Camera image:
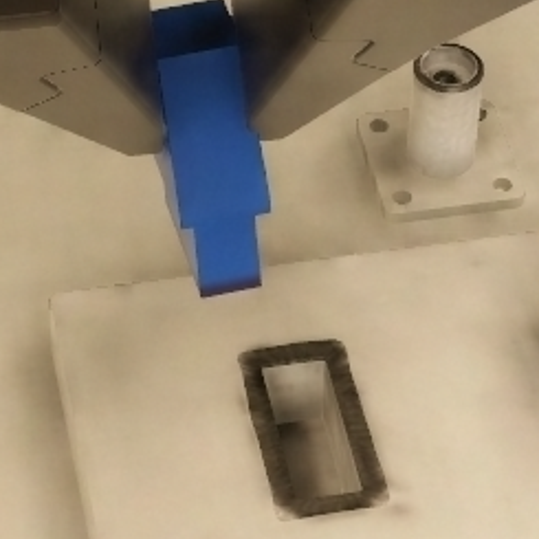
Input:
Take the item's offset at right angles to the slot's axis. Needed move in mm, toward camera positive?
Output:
10.3 mm
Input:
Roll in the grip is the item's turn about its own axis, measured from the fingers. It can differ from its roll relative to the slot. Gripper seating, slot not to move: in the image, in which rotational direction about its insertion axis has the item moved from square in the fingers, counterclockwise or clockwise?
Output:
Counterclockwise
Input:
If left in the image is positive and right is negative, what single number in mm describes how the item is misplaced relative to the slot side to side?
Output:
+11.2 mm
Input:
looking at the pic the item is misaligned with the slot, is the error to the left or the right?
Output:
to the left
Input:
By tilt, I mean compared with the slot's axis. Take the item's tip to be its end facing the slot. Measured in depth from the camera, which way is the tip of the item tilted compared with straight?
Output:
Toward the camera
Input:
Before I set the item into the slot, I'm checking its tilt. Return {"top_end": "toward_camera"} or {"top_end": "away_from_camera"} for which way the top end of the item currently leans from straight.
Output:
{"top_end": "away_from_camera"}
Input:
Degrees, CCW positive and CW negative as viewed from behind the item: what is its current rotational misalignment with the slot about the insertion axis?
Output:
2°
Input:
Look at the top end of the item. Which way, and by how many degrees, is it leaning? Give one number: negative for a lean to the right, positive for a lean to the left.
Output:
+6°
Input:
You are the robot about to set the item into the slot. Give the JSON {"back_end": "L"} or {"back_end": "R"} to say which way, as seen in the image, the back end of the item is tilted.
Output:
{"back_end": "L"}
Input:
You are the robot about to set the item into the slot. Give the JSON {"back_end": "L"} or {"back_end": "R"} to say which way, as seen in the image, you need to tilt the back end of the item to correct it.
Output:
{"back_end": "R"}
